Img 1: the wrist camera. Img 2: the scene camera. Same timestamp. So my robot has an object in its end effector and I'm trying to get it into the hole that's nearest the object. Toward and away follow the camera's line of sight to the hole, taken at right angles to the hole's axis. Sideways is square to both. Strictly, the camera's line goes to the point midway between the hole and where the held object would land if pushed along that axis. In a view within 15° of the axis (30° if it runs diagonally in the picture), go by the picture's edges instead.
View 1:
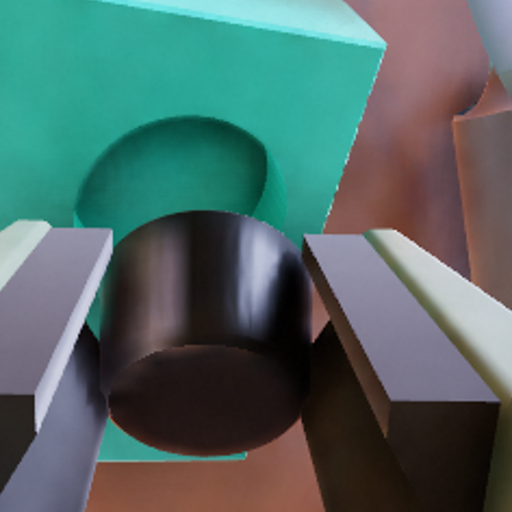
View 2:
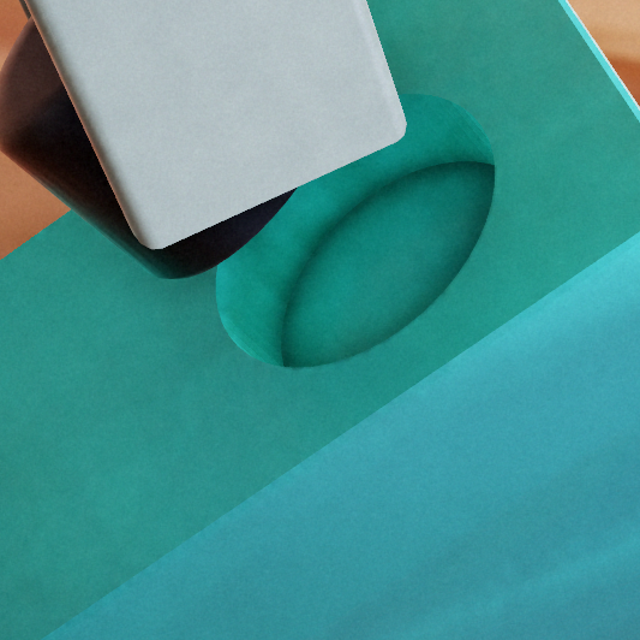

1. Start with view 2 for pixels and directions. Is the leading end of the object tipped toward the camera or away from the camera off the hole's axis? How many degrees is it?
12° toward
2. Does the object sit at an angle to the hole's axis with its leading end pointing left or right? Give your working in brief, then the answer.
Leading end at [245, 146]
10 mm back along its center line: [159, 84]
If it were straight, that would be at [179, 78]
The difference has a component of 18.3 px left
At about 11.45 px/mm, that's 18.3 / 11.45 = 1.6 mm
Its tail end leans asin(1.6 / 10) = 9° that way, so its leading end points right
Answer: Right
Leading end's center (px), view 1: [206, 289]
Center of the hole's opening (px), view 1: [183, 217]
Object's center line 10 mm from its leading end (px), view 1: [206, 345]
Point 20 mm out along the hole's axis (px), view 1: [209, 296]
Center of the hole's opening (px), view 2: [351, 224]
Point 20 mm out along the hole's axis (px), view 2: [232, 100]
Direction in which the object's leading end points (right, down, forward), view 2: [0.67, 0.52, 0.53]
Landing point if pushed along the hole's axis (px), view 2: [337, 241]
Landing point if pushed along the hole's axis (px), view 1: [186, 228]
